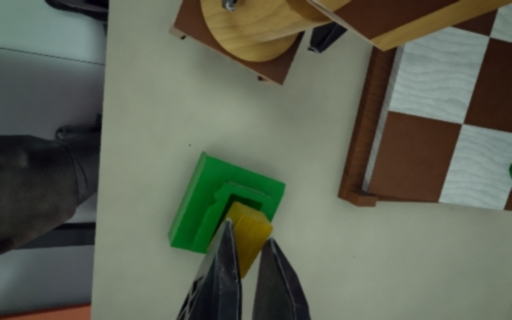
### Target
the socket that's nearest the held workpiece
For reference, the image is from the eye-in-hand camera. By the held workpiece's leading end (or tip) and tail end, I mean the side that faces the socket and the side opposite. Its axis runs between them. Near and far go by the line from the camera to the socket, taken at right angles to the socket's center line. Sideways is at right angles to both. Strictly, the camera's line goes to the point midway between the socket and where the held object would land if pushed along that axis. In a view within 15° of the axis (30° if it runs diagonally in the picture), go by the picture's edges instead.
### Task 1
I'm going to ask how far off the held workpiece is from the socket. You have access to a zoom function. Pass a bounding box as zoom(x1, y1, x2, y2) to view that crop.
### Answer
zoom(180, 170, 290, 280)
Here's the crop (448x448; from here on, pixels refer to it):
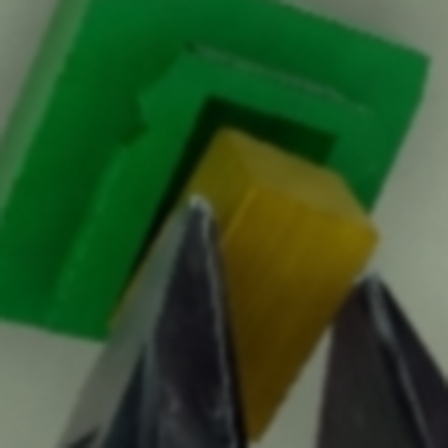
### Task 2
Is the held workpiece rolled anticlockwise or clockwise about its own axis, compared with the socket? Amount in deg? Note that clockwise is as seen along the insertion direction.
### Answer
5° clockwise
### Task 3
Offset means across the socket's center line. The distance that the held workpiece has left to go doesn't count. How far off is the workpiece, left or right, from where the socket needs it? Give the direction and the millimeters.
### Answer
1.8 mm left
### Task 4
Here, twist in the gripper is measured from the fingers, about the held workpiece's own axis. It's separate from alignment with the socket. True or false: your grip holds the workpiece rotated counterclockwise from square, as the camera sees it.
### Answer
False
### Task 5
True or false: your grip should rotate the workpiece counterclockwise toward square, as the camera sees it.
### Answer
True
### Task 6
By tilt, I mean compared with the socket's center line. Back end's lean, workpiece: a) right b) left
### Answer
b
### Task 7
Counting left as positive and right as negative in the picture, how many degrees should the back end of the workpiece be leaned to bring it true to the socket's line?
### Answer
-6°
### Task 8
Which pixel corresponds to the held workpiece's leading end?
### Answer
(224, 248)
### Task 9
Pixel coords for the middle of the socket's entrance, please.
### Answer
(227, 224)
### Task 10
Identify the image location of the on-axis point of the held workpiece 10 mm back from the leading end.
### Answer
(246, 298)
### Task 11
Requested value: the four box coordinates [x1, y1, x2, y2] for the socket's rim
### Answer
[108, 91, 340, 347]
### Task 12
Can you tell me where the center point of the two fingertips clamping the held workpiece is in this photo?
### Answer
(262, 252)
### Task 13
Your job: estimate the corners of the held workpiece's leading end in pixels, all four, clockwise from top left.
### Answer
(220, 121), (342, 174), (228, 367), (103, 325)
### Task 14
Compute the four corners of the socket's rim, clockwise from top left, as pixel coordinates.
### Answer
(206, 91), (340, 134), (246, 347), (108, 318)
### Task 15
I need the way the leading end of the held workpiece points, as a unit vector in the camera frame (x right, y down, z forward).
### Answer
[-0.29, -0.28, 0.91]
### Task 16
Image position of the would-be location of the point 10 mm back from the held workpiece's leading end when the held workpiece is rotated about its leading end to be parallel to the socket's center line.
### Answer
(255, 294)
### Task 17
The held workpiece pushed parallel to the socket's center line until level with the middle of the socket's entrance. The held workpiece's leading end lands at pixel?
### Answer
(214, 233)
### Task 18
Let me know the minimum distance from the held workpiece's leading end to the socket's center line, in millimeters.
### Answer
1.8
